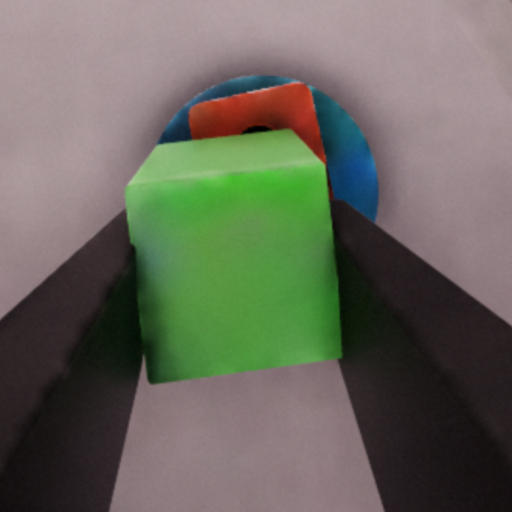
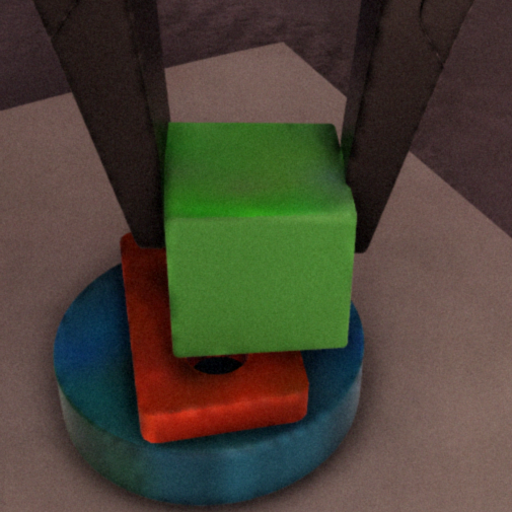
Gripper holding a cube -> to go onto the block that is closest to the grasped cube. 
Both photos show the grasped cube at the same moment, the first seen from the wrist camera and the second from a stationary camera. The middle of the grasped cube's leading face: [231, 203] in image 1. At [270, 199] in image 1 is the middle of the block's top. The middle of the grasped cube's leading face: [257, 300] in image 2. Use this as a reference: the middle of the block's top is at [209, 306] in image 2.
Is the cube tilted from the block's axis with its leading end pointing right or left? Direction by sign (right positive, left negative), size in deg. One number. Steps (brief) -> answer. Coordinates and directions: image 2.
Leading end at [257, 300]
20 mm back along its center line: [257, 203]
If it were straight, that would be at [256, 209]
The difference has a component of 1.3 px right
At about 6.56 px/mm, that's 1.3 / 6.56 = 0.2 mm
Its tail end leans asin(0.2 / 20) = 1° that way, so its leading end points left
Answer: -1
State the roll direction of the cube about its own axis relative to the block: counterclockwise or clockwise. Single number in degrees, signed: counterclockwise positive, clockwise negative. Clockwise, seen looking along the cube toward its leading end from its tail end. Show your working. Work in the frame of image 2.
Across its leading end, its midline runs from [172, 304] to [337, 297]
Matched to the block, that would run from [173, 309] to [336, 292]
So it's rolled about 5° clockwise
Answer: -5
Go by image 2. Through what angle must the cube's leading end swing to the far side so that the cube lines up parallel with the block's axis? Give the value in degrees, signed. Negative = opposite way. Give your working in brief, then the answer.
Leading end at [257, 300]
20 mm back along its center line: [257, 203]
If it were straight, that would be at [256, 209]
The difference has a component of 5.7 px to the far side
At about 3.98 px/mm, that's 5.7 / 3.98 = 1.4 mm
Its tail end leans asin(1.4 / 20) = 4° that way, so its leading end points to the near side
Answer: 4
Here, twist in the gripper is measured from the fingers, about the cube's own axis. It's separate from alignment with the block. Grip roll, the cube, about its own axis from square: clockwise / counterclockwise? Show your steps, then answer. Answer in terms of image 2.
Across its leading end, its midline runs from [172, 304] to [337, 297]
Square in the fingers, that would run from [172, 299] to [337, 301]
So it's rolled about 5° counterclockwise
Answer: counterclockwise
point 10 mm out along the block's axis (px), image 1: [276, 214]
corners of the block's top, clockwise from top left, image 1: [184, 106], [309, 79], [356, 293], [229, 323]
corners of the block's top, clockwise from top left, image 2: [117, 231], [266, 218], [313, 391], [138, 418]
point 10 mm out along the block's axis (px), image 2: [207, 262]
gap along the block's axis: 1.3 mm
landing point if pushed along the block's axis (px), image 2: [257, 306]
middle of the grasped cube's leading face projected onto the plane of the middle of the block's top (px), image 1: [231, 201]
